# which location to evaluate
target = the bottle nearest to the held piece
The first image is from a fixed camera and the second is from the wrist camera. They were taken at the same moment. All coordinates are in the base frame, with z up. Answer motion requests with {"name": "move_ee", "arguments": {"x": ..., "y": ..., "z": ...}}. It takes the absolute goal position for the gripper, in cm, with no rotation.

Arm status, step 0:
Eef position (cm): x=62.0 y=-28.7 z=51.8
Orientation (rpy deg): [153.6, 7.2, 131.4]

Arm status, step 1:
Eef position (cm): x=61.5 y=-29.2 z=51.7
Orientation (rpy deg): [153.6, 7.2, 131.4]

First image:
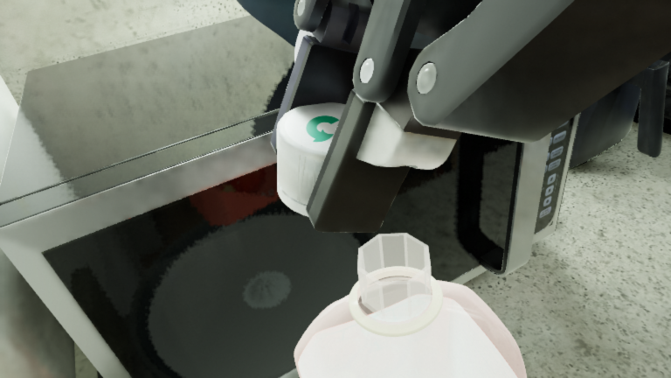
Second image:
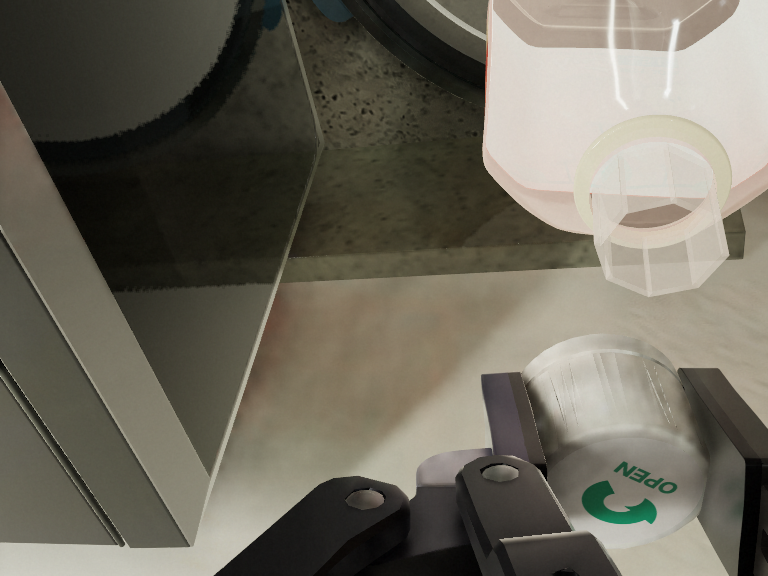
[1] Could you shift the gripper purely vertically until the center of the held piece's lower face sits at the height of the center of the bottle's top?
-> {"name": "move_ee", "arguments": {"x": 61.5, "y": -29.2, "z": 49.1}}
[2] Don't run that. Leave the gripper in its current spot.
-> {"name": "move_ee", "arguments": {"x": 61.5, "y": -29.2, "z": 51.7}}
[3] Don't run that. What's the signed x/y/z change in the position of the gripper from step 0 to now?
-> x=-0.5 y=-0.5 z=-0.1
